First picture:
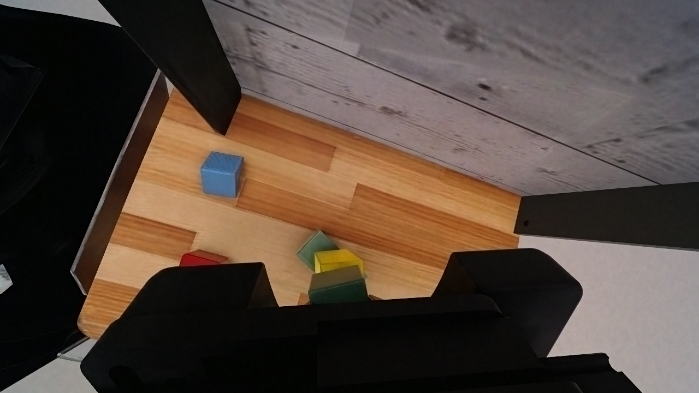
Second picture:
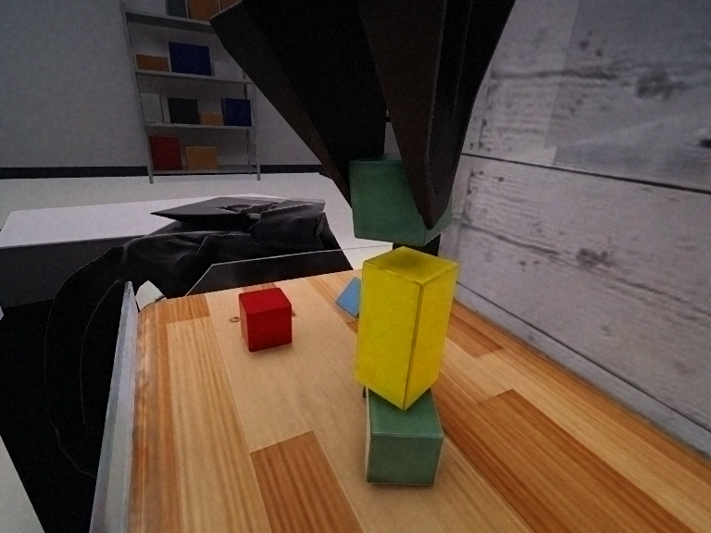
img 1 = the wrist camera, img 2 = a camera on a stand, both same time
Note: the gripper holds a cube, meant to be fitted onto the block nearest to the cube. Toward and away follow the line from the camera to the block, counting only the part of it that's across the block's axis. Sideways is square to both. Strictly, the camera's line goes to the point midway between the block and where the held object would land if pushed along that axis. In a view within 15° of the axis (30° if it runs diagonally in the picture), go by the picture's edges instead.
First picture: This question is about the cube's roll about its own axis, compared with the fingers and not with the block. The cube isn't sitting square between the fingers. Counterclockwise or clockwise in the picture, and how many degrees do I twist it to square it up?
Clockwise, 9°

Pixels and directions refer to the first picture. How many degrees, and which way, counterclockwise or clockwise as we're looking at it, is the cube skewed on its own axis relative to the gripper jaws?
9 degrees counterclockwise

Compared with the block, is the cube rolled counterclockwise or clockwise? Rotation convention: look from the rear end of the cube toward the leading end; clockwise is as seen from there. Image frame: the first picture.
counterclockwise

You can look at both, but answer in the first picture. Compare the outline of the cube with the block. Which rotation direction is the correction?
Clockwise

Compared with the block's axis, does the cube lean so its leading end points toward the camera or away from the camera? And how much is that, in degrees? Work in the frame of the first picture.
toward, 1°
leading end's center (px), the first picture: (339, 292)
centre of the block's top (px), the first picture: (343, 284)
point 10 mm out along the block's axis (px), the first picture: (345, 288)
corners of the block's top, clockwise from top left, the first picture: (320, 264), (362, 259), (365, 303), (322, 309)
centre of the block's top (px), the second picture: (411, 261)
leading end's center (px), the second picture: (404, 232)
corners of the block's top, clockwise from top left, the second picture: (361, 260), (402, 245), (460, 263), (423, 283)
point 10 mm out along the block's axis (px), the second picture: (414, 238)
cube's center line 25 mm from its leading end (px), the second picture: (402, 167)
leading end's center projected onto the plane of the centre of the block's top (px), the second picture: (400, 259)
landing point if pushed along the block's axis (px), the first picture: (336, 286)

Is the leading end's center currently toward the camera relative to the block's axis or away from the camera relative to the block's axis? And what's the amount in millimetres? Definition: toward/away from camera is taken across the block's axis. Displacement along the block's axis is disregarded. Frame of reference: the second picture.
away, 1.1 mm
